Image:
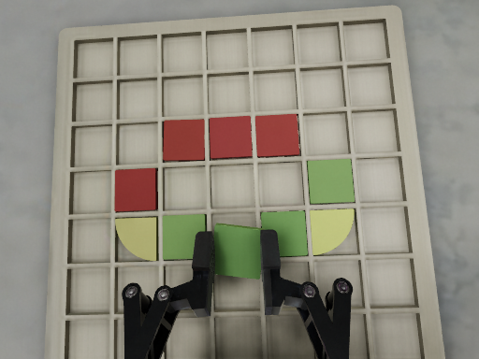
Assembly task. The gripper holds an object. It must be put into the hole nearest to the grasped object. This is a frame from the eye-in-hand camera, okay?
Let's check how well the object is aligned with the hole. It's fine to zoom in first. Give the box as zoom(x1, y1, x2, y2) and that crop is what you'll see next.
zoom(200, 200, 310, 310)
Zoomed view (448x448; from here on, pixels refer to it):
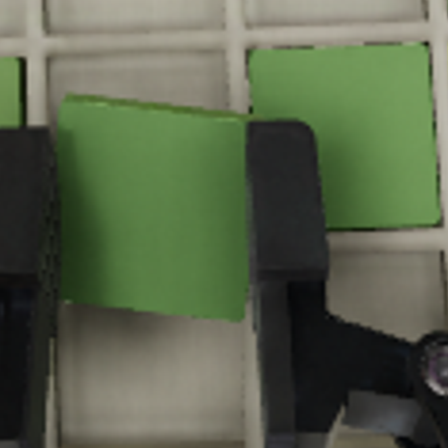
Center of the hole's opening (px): x=139, y=144
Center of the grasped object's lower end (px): x=153, y=201
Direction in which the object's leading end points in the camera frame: [0.03, -0.09, 1.00]

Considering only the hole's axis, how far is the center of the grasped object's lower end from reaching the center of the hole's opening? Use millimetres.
Unclear from nearly end-on: roughly 11 to 27 mm. A side view would help.
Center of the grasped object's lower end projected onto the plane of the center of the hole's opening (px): x=160, y=181
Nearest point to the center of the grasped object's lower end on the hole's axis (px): x=129, y=159

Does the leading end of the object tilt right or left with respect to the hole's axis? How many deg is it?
Hard to tell from this view: somewhere between 30° left and 5° right. I'd look again from closer, or from another side.

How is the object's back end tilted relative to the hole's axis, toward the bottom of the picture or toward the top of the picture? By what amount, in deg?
Unclear from this view: probably between 0° and 35° down. I'd look again from closer, or from another side.

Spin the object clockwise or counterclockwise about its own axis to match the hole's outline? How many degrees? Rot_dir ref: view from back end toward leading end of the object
Counterclockwise, 9°

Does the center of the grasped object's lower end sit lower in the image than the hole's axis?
Yes

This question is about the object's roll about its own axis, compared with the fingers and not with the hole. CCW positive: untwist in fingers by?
+9°

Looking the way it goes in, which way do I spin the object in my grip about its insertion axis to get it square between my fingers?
Counterclockwise
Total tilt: 11°
